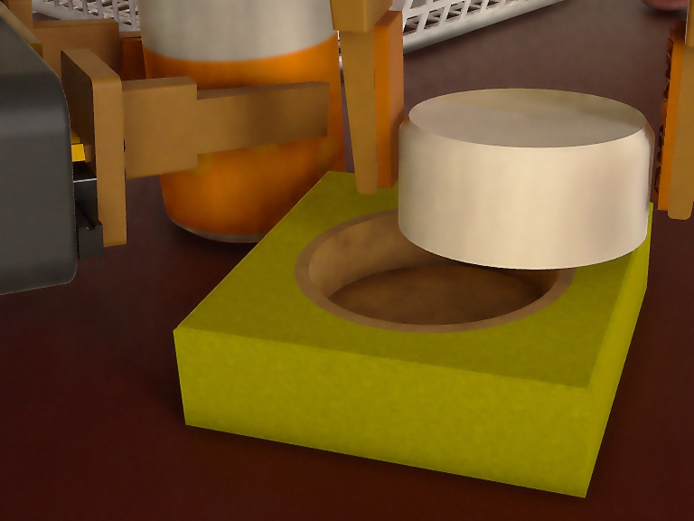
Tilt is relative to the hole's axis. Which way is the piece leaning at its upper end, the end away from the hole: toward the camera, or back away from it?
Back away from it
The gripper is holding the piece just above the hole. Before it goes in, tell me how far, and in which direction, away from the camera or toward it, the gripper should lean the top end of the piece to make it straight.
5 degrees, toward the camera
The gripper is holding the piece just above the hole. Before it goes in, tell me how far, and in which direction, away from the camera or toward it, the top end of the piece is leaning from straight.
5 degrees, away from the camera
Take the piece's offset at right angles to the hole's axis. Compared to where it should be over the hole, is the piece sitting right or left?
right
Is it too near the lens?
No
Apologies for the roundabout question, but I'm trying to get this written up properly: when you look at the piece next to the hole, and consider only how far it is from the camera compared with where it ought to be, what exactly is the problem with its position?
It's too far from the camera
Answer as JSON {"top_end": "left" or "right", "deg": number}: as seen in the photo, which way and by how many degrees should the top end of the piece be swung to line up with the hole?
{"top_end": "left", "deg": 2}
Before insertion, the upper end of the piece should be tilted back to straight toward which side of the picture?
Left
